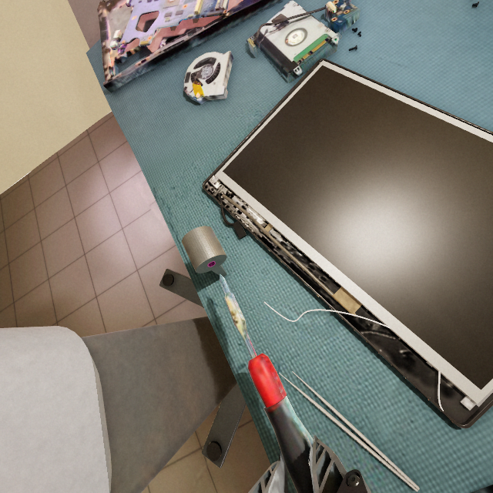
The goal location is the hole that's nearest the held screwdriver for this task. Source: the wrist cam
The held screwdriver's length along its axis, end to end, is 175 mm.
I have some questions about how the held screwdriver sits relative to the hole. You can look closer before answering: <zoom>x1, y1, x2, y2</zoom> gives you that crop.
<zoom>190, 220, 290, 320</zoom>
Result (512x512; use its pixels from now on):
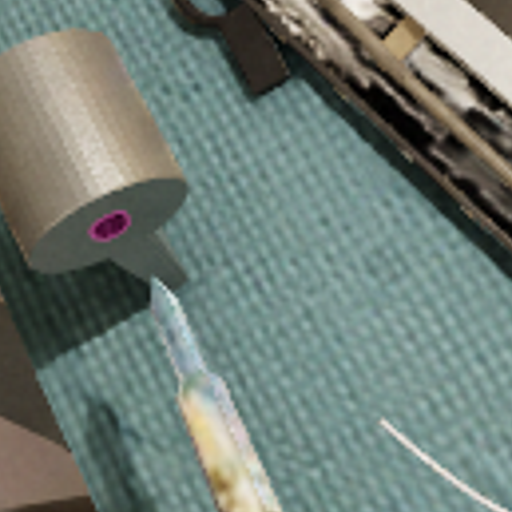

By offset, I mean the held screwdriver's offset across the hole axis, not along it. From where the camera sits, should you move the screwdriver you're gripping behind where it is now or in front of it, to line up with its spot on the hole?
In front

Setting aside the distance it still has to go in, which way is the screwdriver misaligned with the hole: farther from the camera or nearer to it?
Farther

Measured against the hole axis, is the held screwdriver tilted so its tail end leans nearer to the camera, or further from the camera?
nearer

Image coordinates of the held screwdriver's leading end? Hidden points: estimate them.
[152, 279]

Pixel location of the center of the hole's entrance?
[111, 226]

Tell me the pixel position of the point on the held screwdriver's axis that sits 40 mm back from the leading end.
[257, 488]

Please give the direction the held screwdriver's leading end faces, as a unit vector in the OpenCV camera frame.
[-0.47, -0.78, 0.42]

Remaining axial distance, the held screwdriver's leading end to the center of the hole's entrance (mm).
10.7 mm

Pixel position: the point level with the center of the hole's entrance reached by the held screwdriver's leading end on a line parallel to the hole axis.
[125, 227]

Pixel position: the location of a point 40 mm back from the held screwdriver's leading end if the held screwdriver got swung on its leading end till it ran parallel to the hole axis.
[260, 490]
